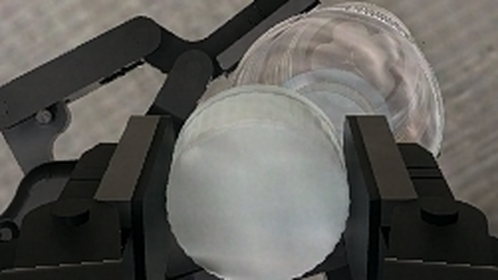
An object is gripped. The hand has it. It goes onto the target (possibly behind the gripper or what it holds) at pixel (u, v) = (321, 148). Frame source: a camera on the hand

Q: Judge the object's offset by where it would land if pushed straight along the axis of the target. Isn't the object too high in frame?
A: Yes
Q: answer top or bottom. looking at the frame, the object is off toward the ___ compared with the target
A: top
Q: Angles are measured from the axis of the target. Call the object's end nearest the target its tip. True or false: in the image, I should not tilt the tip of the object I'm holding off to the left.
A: True
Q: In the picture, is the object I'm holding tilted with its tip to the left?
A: Yes
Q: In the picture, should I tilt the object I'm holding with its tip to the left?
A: No
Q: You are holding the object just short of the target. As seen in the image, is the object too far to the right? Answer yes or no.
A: No
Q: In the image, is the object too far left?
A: Yes
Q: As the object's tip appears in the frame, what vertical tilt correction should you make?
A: Tip tilted down
